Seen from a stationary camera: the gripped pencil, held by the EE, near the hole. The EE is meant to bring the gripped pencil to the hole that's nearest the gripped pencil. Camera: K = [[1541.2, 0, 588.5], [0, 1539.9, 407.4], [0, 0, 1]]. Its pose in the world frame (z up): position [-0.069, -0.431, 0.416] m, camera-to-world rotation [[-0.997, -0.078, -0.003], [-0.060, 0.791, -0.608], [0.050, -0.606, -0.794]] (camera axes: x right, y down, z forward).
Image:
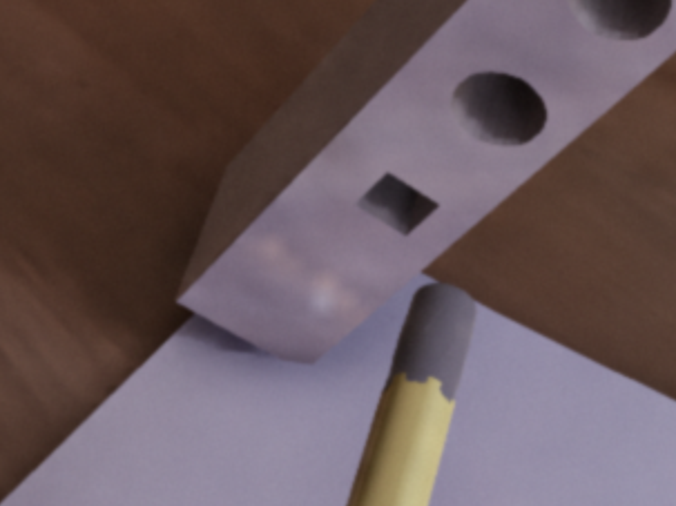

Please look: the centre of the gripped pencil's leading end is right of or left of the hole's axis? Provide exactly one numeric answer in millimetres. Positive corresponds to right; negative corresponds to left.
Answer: -0.6
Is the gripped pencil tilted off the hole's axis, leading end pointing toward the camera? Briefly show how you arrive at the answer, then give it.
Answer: If it were straight, the gripped pencil would be seen about 50° from end-on
It's seen about 45° from end-on
Its back end leans 50 - 45 = 5° toward the camera, so its leading end points away from the camera
=> No
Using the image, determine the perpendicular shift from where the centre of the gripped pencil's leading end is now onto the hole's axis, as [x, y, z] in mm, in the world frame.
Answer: [-0.2, 0.0, -2.7]
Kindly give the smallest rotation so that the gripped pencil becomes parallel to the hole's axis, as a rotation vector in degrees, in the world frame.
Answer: [-5, 0, 1]
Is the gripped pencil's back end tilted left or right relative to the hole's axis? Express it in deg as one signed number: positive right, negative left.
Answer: -1
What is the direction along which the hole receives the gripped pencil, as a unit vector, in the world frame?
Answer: [-0.07, -1.00, 0.00]
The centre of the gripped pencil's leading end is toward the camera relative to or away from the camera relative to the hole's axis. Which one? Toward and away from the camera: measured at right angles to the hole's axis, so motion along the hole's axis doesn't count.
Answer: Toward
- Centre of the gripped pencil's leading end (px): x=445, y=304
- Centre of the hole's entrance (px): x=498, y=109
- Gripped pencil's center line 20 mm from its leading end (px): x=406, y=439
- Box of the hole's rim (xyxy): [450, 72, 547, 145]
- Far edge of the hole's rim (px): x=490, y=144
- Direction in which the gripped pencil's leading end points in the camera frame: [0.13, -0.72, 0.68]
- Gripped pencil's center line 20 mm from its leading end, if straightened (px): x=409, y=450
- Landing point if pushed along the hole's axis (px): x=497, y=93
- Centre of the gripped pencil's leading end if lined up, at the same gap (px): x=447, y=320
